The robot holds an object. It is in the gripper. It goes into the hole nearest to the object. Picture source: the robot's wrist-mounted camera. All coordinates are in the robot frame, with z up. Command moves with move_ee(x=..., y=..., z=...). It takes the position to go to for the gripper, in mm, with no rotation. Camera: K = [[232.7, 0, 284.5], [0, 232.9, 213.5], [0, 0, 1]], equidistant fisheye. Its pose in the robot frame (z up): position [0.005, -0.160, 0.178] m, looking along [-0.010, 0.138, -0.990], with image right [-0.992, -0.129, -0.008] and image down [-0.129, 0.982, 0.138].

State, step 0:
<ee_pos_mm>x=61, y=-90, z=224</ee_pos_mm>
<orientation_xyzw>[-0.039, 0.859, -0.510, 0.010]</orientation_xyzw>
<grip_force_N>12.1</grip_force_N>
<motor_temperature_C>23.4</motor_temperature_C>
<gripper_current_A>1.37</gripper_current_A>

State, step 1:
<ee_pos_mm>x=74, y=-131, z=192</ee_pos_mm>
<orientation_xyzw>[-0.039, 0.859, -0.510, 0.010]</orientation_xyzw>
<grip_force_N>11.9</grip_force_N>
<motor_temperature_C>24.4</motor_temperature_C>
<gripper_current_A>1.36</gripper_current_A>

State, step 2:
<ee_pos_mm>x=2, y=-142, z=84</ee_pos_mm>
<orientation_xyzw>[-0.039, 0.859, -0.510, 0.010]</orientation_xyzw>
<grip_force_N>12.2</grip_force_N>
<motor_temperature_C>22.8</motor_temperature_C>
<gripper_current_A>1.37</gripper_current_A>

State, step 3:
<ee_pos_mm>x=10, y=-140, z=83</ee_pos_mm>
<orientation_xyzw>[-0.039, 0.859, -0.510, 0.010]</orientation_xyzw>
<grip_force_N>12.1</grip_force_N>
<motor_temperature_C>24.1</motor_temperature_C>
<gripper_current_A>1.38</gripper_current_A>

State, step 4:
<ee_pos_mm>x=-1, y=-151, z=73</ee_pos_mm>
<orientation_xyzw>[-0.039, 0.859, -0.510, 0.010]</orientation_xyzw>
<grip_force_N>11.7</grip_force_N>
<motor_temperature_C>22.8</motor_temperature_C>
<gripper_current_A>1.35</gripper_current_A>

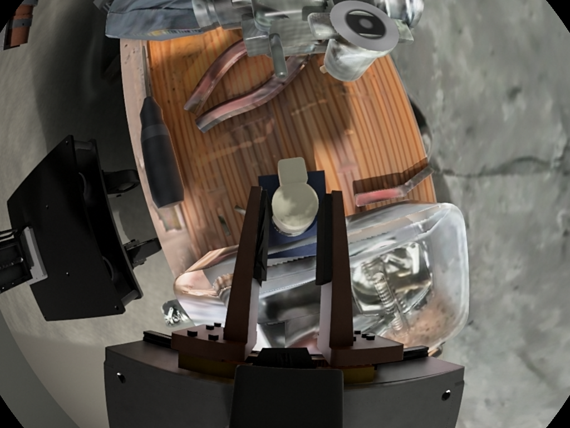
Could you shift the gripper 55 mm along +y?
move_ee(x=-1, y=-96, z=73)
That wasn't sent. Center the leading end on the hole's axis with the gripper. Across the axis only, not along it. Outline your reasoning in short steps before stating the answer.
Now at x=-1, y=-151, z=73
Move by x=-4, y=-2, z=0
x: -1 - 4 = -5
y: -151 - 2 = -153
z: 73 + 0 = 73
=> move_ee(x=-5, y=-153, z=73)
